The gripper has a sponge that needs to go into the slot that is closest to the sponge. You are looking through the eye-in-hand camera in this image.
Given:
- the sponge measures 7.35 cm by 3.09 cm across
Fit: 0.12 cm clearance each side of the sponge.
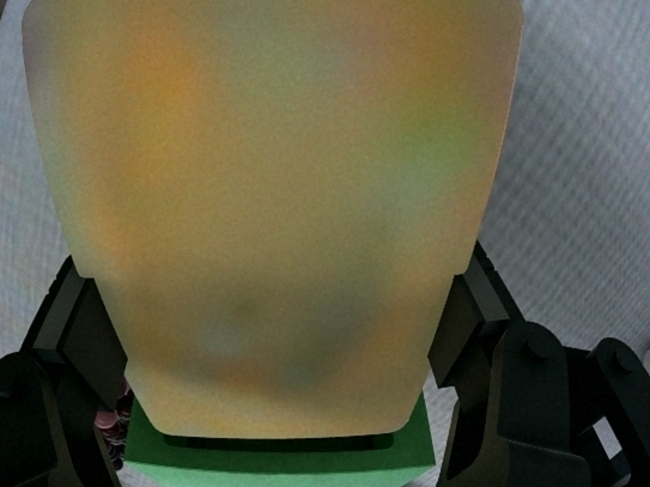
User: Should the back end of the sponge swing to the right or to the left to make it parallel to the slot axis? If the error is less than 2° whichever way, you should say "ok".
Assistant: ok
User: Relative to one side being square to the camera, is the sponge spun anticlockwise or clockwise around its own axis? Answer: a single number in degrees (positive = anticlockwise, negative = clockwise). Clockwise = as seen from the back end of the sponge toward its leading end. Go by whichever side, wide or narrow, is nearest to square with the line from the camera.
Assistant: -4
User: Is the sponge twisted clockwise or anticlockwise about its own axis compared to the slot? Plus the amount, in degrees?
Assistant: anticlockwise, 1°
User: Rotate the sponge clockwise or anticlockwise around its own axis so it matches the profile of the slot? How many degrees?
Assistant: clockwise, 1°
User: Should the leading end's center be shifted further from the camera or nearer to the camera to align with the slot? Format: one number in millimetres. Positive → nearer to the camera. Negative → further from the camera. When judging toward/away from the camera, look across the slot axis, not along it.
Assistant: -1.7
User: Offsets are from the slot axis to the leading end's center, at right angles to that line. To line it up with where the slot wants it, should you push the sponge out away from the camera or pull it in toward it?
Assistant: Push out
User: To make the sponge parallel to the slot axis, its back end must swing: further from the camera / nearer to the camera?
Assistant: nearer
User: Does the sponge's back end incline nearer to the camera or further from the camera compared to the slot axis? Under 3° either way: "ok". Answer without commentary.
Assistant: further
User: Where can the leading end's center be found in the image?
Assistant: (279, 397)
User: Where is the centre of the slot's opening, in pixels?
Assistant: (278, 404)
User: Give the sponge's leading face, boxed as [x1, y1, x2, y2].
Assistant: [163, 357, 396, 441]
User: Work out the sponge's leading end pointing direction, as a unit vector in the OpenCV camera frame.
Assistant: [-0.04, 0.79, 0.61]
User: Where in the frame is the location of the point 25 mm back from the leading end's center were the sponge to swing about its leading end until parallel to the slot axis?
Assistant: (277, 359)
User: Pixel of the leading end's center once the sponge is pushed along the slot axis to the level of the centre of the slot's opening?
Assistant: (279, 409)
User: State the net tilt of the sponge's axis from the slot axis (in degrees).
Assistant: 11°
